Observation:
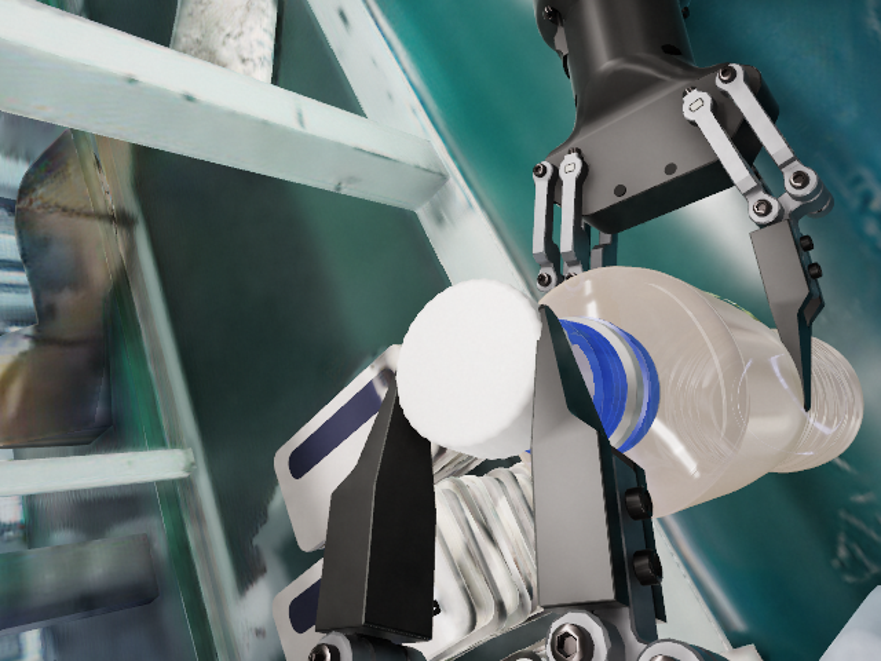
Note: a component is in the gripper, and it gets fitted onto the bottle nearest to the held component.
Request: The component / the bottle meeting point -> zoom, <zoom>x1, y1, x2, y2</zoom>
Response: <zoom>390, 270, 670, 550</zoom>
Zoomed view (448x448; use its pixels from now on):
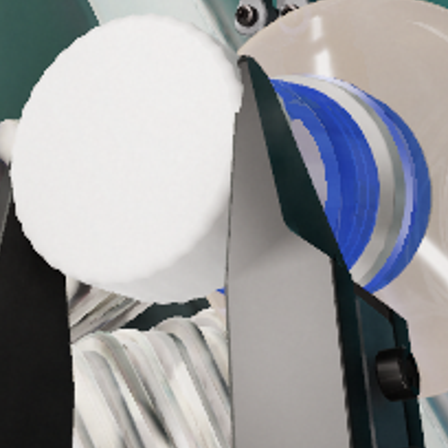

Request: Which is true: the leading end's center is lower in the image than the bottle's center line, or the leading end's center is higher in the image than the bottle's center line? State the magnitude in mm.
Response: 1.8 mm higher

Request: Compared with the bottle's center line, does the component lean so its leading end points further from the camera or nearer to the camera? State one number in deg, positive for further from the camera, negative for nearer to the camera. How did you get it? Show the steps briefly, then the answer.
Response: Leading end at (175,172)
10 mm back along its center line: (137,153)
If it were straight, that would be at (132,169)
The difference has a component of 3.4 px nearer to the camera
At about 5.93 px/mm, that's 3.4 / 5.93 = 0.6 mm
Its rear end leans asin(0.6 / 10) = 3° that way, so its leading end points further from the camera
=> +3

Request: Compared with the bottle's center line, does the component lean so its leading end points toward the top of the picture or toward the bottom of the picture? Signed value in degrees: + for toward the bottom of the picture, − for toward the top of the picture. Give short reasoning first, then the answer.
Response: Leading end at (175,172)
10 mm back along its center line: (137,153)
If it were straight, that would be at (132,169)
The difference has a component of 16.6 px toward the top of the picture
At about 7.54 px/mm, that's 16.6 / 7.54 = 2.2 mm
Its rear end leans asin(2.2 / 10) = 13° that way, so its leading end points toward the bottom of the picture
=> +13

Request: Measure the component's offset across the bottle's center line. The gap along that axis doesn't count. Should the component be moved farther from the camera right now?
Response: No

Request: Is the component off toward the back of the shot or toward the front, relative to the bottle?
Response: Toward the back
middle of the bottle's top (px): (240,189)
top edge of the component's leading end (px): (196,48)
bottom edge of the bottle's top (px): (236,298)
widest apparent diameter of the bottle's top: 215 px
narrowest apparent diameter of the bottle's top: 183 px
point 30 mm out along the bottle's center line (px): (105,182)
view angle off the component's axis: 34 degrees
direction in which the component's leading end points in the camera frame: [0.58, 0.31, 0.76]
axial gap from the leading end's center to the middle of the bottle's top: 5.9 mm
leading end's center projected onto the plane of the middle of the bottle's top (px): (199,173)
